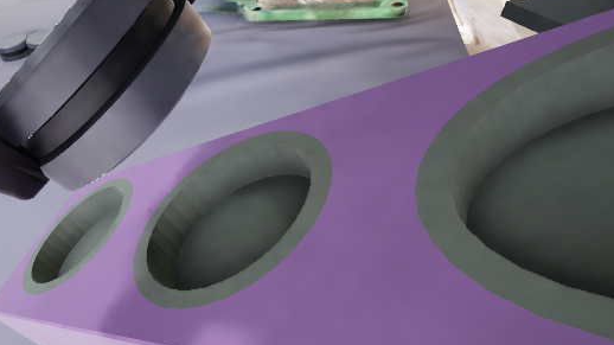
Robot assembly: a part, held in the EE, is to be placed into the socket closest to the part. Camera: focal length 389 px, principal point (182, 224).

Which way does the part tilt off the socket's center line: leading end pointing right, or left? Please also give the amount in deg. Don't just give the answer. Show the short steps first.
Leading end at (133, 111)
10 mm back along its center line: (84, 63)
If it were straight, that would be at (89, 58)
The difference has a component of 6.7 px left
At about 6.78 px/mm, that's 6.7 / 6.78 = 1.0 mm
Its back end leans asin(1.0 / 10) = 6° that way, so its leading end points right
Answer: right, 6°
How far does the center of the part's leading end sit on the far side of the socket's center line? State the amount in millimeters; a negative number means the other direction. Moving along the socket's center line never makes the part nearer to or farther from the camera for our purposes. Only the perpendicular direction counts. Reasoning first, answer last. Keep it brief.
Leading end at (133, 111), socket at (219, 209)
Gap along the axis ≈ 26.1 mm
Pushed straight in, it lands at (221, 216)
Its miss has a component of 5.9 px toward the camera
Scale that way ≈ 2.7 px/mm
Offset = 5.9 / 2.7 = 2.2 mm
Answer: -2.2
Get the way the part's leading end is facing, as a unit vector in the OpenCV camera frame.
[0.66, 0.56, 0.50]
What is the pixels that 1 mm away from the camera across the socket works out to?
2.6
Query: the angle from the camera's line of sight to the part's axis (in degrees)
76°
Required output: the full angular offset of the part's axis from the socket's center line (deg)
6°
